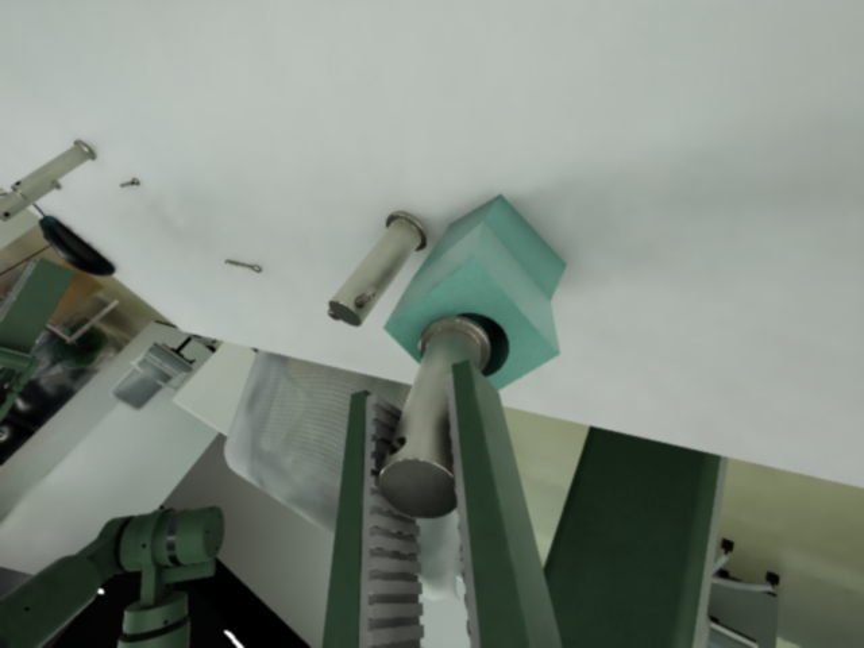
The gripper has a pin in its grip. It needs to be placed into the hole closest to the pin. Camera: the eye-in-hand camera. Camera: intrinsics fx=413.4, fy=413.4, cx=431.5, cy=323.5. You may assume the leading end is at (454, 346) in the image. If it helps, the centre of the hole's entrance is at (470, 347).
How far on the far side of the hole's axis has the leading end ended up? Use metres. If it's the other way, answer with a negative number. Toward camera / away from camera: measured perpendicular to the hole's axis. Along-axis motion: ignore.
-0.0001
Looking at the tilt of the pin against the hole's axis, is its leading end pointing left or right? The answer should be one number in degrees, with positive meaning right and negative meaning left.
0
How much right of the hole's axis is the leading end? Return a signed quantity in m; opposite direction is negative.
-0.0057
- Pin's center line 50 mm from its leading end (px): (430, 442)
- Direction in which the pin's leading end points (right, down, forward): [0.17, -0.45, 0.87]
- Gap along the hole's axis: 0.0019 m
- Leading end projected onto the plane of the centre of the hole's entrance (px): (455, 343)
